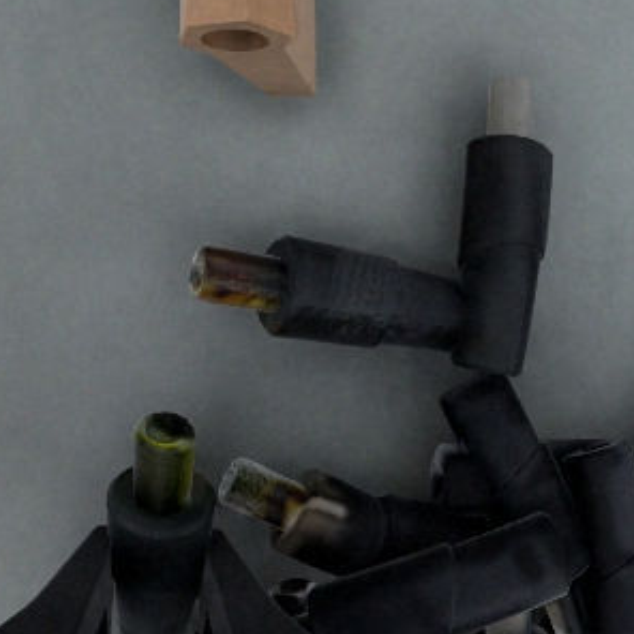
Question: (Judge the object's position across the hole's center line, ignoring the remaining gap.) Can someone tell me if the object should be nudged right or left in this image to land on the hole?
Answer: It should be nudged right.
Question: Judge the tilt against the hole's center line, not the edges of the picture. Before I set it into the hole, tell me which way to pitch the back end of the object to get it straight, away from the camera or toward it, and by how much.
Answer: Toward the camera by 26°
